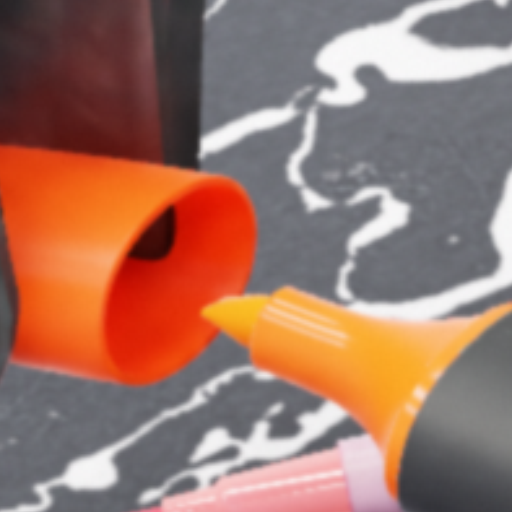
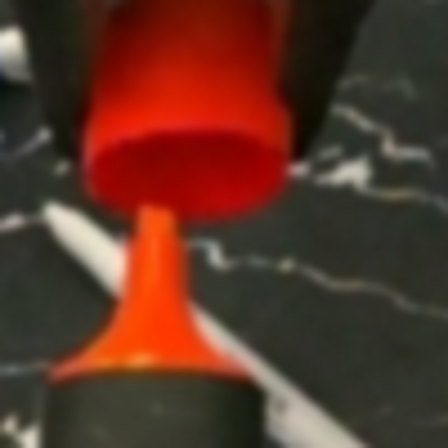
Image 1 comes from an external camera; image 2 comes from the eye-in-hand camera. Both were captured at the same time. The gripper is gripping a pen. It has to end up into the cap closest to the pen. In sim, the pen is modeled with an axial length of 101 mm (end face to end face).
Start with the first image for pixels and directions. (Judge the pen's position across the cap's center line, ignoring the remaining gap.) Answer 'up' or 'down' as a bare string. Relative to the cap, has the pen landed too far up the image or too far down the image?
down
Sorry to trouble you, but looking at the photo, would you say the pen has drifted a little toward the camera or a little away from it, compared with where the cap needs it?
toward
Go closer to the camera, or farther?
Farther.
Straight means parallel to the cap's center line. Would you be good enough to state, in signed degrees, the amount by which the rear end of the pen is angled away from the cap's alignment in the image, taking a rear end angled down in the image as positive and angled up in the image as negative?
+10.4°
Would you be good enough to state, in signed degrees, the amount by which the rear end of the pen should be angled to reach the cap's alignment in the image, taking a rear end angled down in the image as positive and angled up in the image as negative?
-10.4°
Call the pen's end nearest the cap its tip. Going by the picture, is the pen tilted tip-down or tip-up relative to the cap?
tip-up
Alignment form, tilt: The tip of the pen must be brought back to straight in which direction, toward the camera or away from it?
The tip must be brought back 5.8° away from the camera.
